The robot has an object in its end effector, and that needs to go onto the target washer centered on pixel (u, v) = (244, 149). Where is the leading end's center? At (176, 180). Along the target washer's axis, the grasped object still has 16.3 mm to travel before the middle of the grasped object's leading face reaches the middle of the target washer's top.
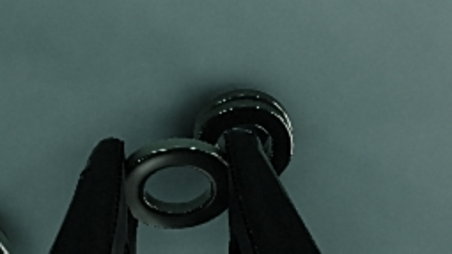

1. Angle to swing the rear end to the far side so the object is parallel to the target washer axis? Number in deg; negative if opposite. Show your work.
Leading end at (176, 180)
10 mm back along its center line: (181, 242)
If it were straight, that would be at (179, 232)
The difference has a component of 10.5 px to the far side
At about 5.59 px/mm, that's 10.5 / 5.59 = 1.9 mm
Its rear end leans asin(1.9 / 10) = 11° that way, so its leading end points to the near side
Final answer: -11

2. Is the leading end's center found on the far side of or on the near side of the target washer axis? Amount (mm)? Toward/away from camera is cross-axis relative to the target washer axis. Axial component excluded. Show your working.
Leading end at (176, 180), target washer at (244, 149)
Gap along the axis ≈ 16.3 mm
Pushed straight on, it lands at (172, 114)
Its miss has a component of 44.4 px to the near side
Scale that way ≈ 4.46 px/mm
Offset = 44.4 / 4.46 = 10.0 mm
Final answer: Near side, 10.0 mm
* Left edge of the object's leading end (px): (117, 187)
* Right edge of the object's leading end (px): (236, 172)
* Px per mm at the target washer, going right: 5.1
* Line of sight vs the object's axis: 53 degrees
